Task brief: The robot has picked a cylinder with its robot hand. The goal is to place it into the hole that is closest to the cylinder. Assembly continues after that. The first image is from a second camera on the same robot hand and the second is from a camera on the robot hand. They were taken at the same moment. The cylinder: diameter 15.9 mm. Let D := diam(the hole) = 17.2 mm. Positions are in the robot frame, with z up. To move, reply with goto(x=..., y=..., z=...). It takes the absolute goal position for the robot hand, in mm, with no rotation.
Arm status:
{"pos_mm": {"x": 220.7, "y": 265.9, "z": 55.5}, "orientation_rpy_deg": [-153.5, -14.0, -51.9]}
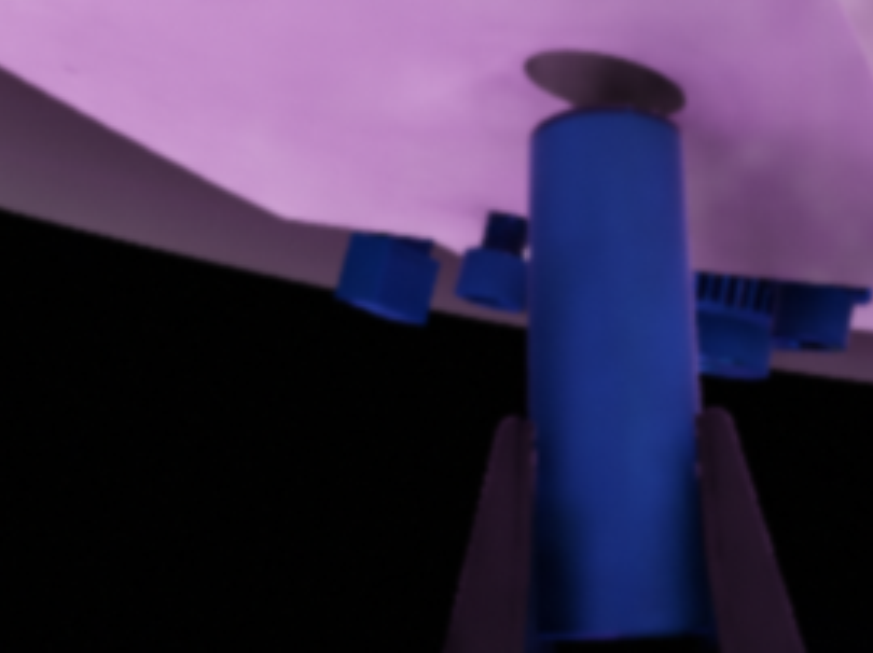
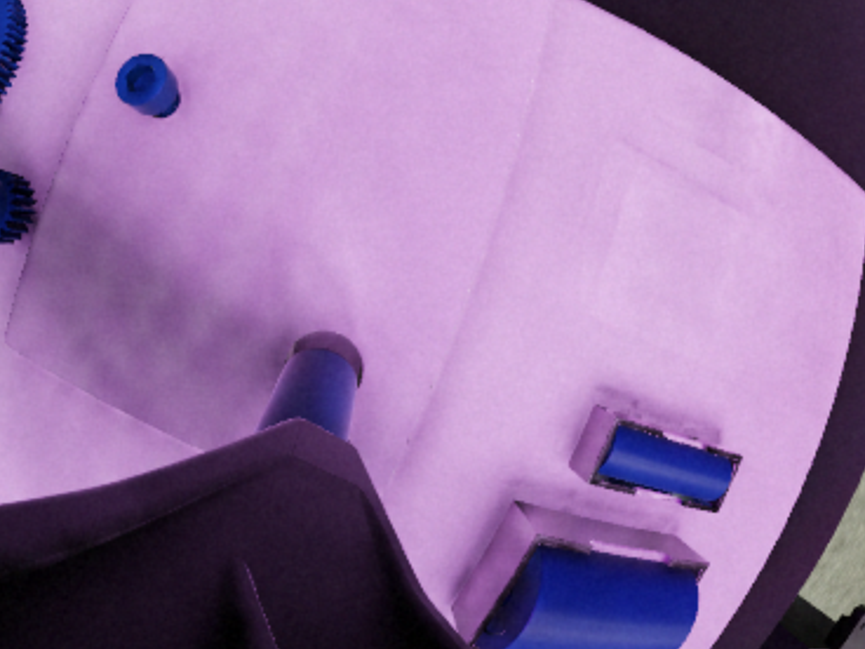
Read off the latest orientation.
[-153.5, -14.0, -51.9]

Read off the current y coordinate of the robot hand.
265.9
